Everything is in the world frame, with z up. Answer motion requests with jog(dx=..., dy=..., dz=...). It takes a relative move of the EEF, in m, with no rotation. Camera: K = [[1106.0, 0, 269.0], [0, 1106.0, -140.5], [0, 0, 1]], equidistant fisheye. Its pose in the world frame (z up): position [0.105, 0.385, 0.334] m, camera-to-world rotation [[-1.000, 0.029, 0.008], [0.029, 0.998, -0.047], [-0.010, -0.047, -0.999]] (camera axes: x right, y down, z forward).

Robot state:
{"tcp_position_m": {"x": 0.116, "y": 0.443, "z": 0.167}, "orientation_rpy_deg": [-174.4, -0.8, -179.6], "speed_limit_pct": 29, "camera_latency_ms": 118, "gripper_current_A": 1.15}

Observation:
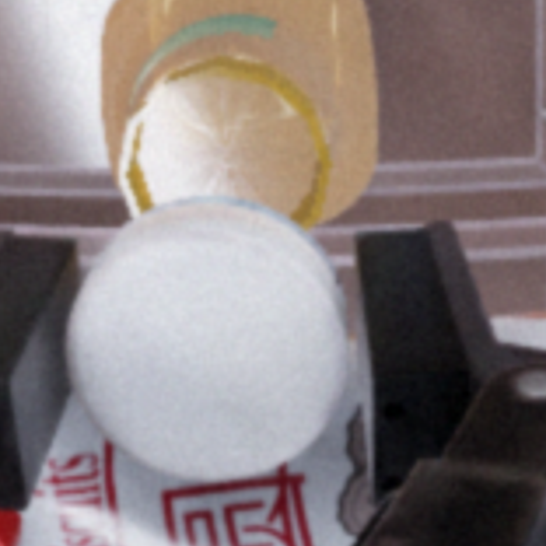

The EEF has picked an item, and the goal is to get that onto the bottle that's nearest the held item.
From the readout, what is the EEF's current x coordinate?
0.116 m
